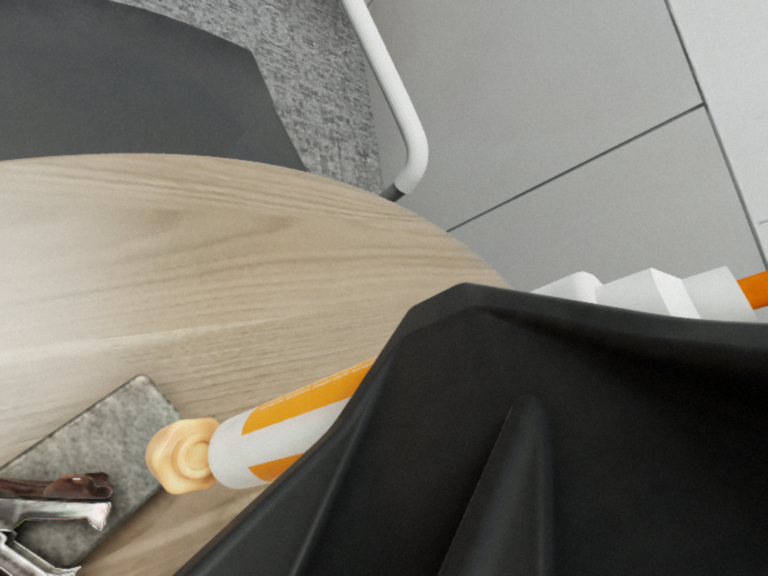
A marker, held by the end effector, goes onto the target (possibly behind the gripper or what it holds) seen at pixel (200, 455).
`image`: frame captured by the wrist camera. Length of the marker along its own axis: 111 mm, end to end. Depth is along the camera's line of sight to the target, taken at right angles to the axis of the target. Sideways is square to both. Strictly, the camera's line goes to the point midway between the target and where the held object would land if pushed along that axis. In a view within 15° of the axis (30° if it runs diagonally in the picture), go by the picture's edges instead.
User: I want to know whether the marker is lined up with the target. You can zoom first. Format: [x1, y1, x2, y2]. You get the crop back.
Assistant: [170, 360, 350, 540]
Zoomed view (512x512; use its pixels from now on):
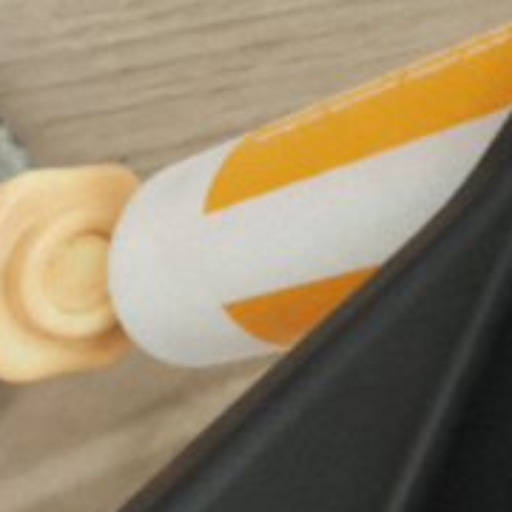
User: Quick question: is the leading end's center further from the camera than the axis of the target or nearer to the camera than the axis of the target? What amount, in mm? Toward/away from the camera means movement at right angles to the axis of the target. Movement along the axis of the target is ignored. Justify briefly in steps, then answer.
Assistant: Leading end at (202, 258), target at (87, 272)
Gap along the axis ≈ 4.4 mm
Pushed straight on, it lands at (186, 256)
Its miss has a component of 90.5 px further from the camera
Scale that way ≈ 11.0 px/mm
Offset = 90.5 / 11.0 = 8.2 mm
Final answer: 8.2 mm further
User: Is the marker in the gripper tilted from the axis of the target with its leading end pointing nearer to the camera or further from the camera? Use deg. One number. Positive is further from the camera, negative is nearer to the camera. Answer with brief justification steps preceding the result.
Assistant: Leading end at (202, 258)
30 mm back along its center line: (402, 197)
If it were straight, that would be at (350, 277)
The difference has a component of 38.1 px further from the camera
At about 12.31 px/mm, that's 38.1 / 12.31 = 3.1 mm
Its back end leans asin(3.1 / 30) = 6° that way, so its leading end points nearer to the camera
Final answer: -6
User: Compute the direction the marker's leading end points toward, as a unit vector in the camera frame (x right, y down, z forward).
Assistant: [-0.71, 0.39, 0.58]
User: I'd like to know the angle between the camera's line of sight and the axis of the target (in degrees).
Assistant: 15
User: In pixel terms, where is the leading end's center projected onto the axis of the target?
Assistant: (101, 275)
